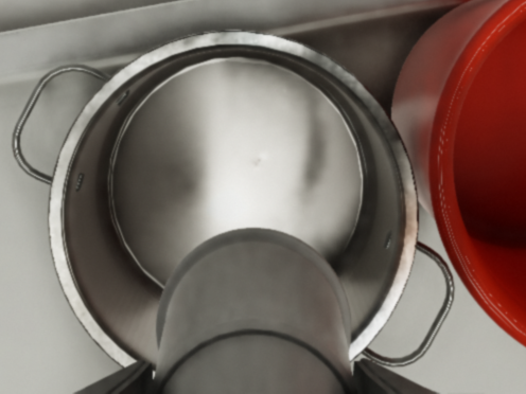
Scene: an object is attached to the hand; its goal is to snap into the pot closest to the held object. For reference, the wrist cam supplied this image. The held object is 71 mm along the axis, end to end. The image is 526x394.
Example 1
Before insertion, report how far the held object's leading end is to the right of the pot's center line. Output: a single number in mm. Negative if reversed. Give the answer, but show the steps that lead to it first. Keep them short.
Leading end at [253, 323], pot at [233, 215]
Gap along the axis ≈ 19.7 mm
Pushed straight in, it lands at [254, 294]
Its miss has a component of 25.6 px right
Scale that way ≈ 3.77 px/mm
Offset = 25.6 / 3.77 = 6.8 mm
Final answer: 6.8
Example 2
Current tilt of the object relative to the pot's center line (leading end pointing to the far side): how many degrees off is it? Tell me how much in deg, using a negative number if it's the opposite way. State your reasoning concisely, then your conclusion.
Leading end at [253, 323]
30 mm back along its center line: [253, 382]
If it were straight, that would be at [253, 383]
The difference has a component of 1.4 px to the near side
At about 5.09 px/mm, that's 1.4 / 5.09 = 0.3 mm
Its back end leans asin(0.3 / 30) = 1° that way, so its leading end points to the far side
Final answer: 1
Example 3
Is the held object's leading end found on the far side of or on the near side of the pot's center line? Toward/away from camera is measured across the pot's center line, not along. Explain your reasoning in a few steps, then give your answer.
Leading end at [253, 323], pot at [233, 215]
Gap along the axis ≈ 19.7 mm
Pushed straight in, it lands at [254, 294]
Its miss has a component of 76.8 px to the far side
Scale that way ≈ 3.82 px/mm
Offset = 76.8 / 3.82 = 20.1 mm
Final answer: far side
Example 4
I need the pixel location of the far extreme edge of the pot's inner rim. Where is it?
[222, 390]
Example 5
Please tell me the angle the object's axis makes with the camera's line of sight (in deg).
21
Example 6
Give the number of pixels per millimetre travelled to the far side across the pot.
3.8
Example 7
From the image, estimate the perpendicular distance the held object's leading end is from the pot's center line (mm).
21.2
